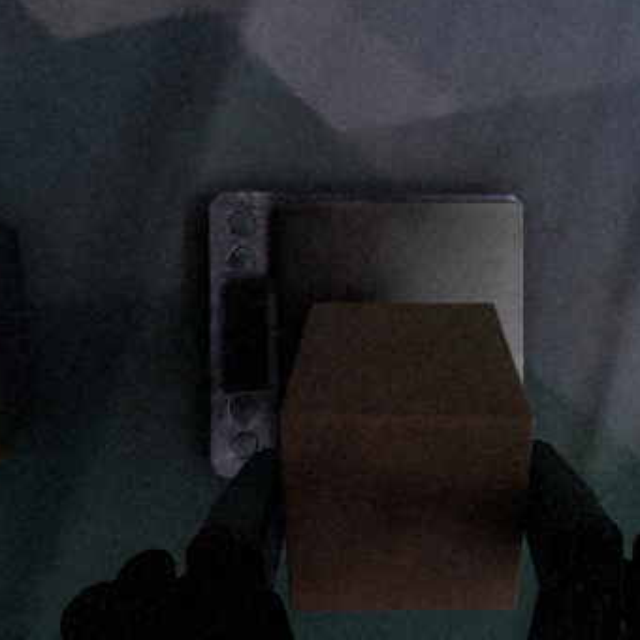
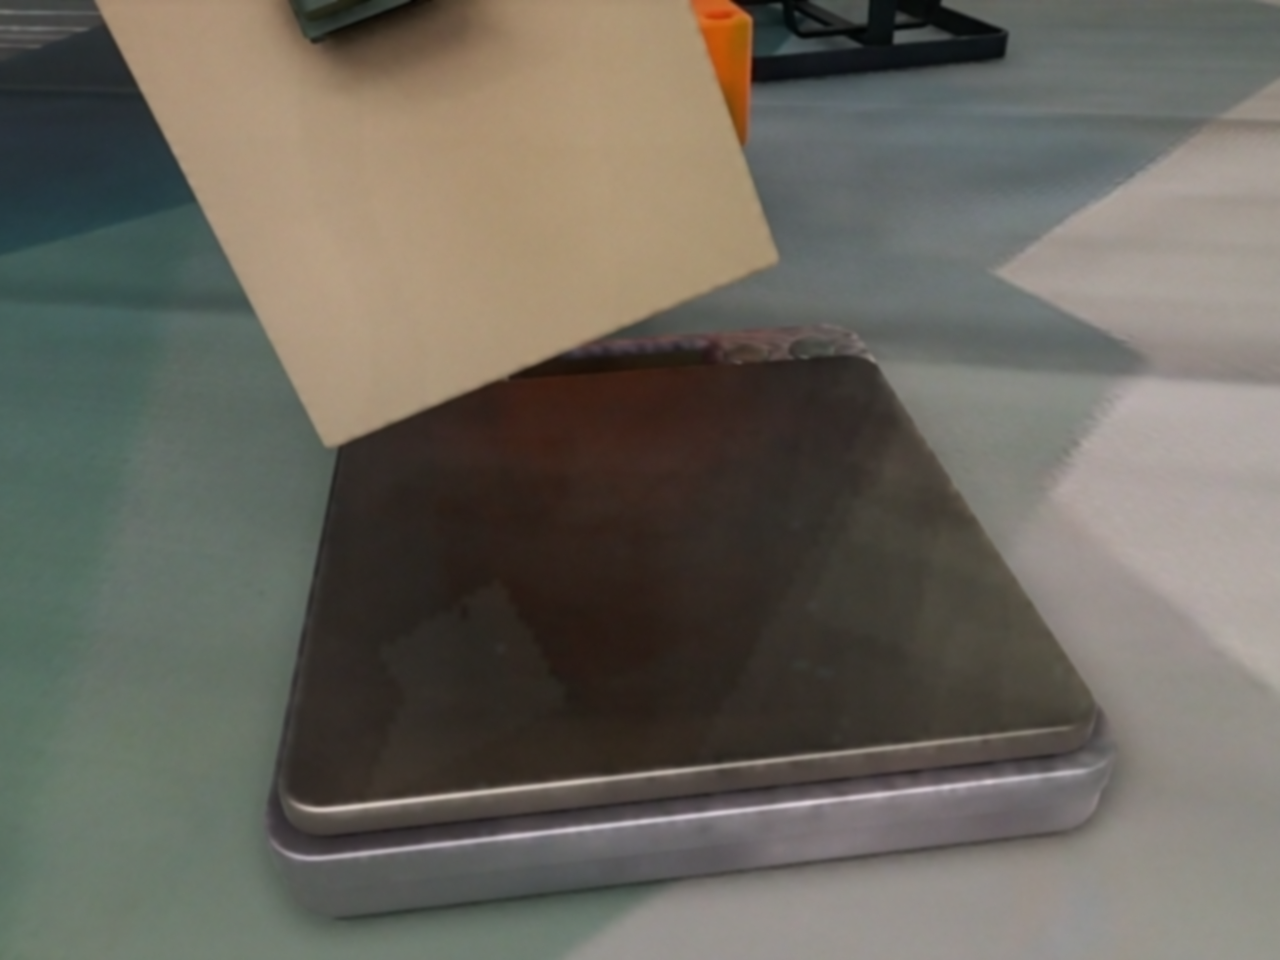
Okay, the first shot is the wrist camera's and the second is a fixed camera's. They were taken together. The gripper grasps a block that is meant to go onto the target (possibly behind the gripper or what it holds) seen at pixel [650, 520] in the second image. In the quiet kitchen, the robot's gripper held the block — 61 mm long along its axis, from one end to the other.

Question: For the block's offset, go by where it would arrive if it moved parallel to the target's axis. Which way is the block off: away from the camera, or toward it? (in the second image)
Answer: away

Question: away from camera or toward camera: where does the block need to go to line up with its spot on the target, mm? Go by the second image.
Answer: toward camera, 10 mm

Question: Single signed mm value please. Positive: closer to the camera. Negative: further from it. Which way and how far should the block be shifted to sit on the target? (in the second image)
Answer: 10

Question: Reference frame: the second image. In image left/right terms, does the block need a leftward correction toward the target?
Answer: No

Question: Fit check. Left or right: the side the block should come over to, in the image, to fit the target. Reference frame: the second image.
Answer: Right

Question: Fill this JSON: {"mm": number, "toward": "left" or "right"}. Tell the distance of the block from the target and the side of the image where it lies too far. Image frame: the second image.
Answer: {"mm": 14, "toward": "left"}

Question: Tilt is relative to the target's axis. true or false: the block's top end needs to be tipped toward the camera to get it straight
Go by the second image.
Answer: true

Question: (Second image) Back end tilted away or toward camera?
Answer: away

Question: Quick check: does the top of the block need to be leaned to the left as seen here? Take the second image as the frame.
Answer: No.

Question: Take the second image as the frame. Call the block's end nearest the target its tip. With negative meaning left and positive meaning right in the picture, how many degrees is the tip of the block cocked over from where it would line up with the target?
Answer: 19°
